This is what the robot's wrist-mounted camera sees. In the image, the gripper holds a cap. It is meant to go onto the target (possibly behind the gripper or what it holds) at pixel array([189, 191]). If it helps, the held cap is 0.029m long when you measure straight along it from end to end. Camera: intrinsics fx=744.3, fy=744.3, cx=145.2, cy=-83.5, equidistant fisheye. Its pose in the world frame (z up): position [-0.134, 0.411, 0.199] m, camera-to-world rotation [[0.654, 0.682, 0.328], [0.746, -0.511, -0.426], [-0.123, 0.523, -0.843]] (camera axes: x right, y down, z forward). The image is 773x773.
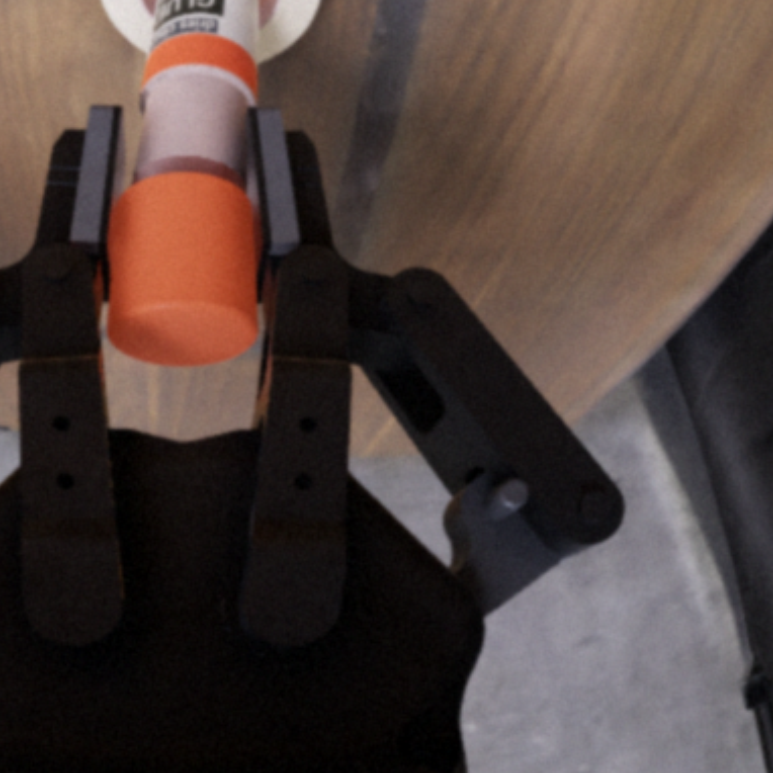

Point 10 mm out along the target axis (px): (184, 230)

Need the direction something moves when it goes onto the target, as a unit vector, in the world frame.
[0.00, 0.00, -1.00]

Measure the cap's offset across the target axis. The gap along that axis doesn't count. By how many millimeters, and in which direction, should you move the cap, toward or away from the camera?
1.6 mm away from the camera

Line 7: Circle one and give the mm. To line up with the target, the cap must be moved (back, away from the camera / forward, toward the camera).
Back, away from the camera, 1.6 mm
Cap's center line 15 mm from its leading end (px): (183, 276)

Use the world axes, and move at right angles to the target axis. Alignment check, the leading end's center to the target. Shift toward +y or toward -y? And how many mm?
0.7 mm -y
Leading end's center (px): (183, 212)
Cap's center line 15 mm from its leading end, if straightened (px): (176, 276)
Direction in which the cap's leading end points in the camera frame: [0.04, -0.53, 0.85]

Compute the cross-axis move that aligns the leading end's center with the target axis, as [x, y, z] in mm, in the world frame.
[1.6, -0.7, 0.0]
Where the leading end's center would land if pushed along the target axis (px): (186, 186)

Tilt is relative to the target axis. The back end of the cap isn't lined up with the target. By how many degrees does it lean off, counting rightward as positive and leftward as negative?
+5°
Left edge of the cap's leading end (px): (115, 209)
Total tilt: 5°
